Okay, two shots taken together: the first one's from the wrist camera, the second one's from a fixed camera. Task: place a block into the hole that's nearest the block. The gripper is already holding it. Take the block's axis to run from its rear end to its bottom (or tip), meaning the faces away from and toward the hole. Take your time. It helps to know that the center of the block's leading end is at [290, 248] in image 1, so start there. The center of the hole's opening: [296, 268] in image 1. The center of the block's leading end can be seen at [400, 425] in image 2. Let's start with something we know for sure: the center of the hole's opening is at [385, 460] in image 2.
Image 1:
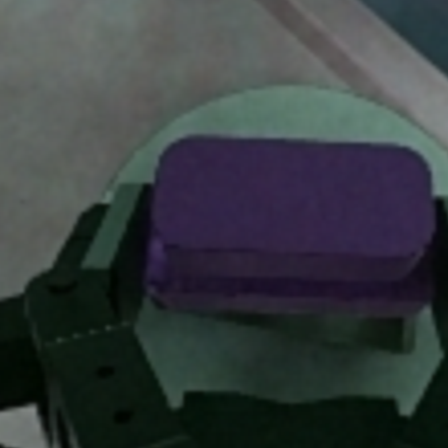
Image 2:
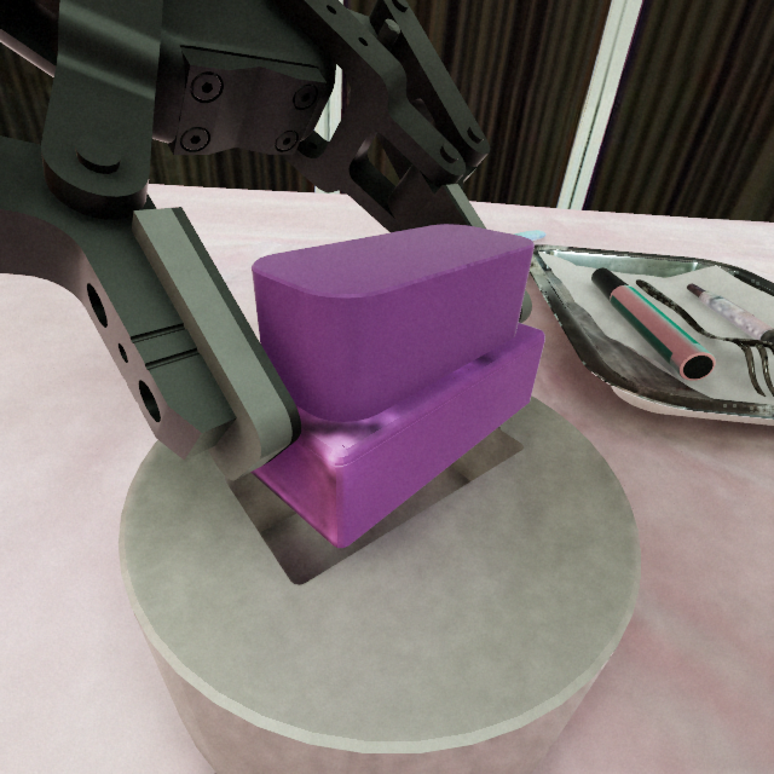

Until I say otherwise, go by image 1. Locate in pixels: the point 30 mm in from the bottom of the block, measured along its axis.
[294, 208]
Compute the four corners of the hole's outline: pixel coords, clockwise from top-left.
[187, 187], [427, 230], [413, 356], [154, 308]
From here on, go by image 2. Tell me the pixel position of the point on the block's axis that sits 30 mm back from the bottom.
[409, 294]
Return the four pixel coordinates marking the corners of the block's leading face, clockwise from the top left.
[232, 457], [432, 357], [532, 400], [340, 553]
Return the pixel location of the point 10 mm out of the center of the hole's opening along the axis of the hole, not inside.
[388, 426]
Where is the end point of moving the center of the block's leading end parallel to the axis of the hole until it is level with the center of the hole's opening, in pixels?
[396, 460]
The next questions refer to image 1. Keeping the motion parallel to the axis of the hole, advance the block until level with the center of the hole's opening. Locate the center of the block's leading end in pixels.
[289, 260]
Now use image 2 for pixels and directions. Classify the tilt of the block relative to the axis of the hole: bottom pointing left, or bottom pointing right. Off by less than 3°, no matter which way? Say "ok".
ok
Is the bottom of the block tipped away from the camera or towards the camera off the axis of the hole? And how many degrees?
towards, 1.4°
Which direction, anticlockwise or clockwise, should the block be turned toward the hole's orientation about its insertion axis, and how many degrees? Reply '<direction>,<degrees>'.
clockwise,8.3
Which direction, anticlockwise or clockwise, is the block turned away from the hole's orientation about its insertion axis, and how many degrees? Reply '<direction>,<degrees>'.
anticlockwise,8.3
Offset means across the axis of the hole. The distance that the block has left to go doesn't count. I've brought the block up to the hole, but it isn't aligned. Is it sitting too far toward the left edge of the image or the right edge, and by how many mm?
The right edge, 3 mm
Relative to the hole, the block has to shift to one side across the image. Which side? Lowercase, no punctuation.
left
